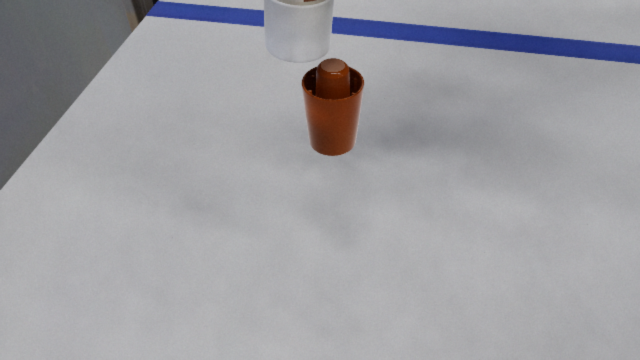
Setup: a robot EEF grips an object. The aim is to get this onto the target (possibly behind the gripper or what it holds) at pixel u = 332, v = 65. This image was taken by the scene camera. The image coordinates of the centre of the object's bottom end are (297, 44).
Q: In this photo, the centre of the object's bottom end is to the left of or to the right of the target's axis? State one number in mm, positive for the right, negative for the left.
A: -10
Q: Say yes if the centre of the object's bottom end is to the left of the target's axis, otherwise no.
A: Yes
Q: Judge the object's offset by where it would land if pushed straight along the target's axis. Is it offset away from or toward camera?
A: Away
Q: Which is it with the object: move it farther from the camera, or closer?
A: Move it closer to the camera, 2 mm.
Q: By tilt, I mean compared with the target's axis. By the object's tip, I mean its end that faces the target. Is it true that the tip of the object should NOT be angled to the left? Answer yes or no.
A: yes
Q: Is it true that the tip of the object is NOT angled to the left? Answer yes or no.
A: no
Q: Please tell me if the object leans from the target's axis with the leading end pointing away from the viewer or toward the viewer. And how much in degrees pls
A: 0.3° away
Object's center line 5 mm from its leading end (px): (298, 28)
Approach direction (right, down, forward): [0.01, 0.68, 0.73]
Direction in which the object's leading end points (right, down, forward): [-0.06, 0.68, 0.73]
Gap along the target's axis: 6 mm
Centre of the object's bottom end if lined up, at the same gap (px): (333, 47)
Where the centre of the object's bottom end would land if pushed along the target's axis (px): (298, 62)
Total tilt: 4.0°
